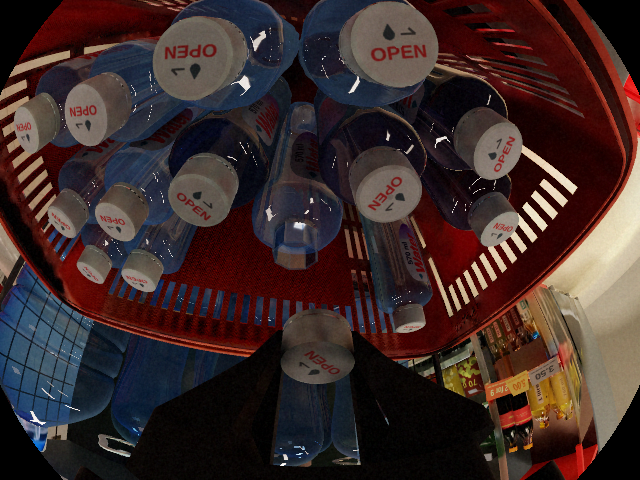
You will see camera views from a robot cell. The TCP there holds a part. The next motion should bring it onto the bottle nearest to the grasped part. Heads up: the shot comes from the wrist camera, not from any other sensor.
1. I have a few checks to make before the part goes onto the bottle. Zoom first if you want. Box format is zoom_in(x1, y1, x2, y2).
zoom_in(210, 210, 390, 390)
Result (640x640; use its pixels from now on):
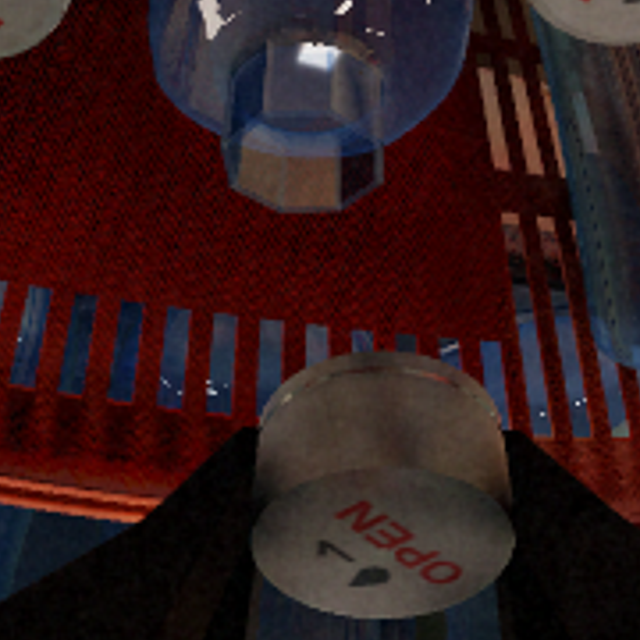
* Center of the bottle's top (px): (303, 164)
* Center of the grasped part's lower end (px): (380, 439)
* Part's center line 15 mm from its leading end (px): (382, 526)
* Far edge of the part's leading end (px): (376, 513)
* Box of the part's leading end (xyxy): [259, 348, 500, 513]
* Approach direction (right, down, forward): [-0.04, -0.72, 0.69]
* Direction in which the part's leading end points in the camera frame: [-0.03, -0.41, 0.91]
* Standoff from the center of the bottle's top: 44 mm
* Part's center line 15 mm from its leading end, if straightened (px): (384, 546)
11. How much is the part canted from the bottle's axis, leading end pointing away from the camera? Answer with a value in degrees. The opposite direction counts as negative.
+22.4
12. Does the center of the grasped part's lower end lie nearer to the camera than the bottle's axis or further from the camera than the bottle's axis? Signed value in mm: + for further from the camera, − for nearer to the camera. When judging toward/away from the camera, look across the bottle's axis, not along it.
+5
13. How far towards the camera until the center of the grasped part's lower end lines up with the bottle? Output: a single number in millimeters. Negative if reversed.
+5
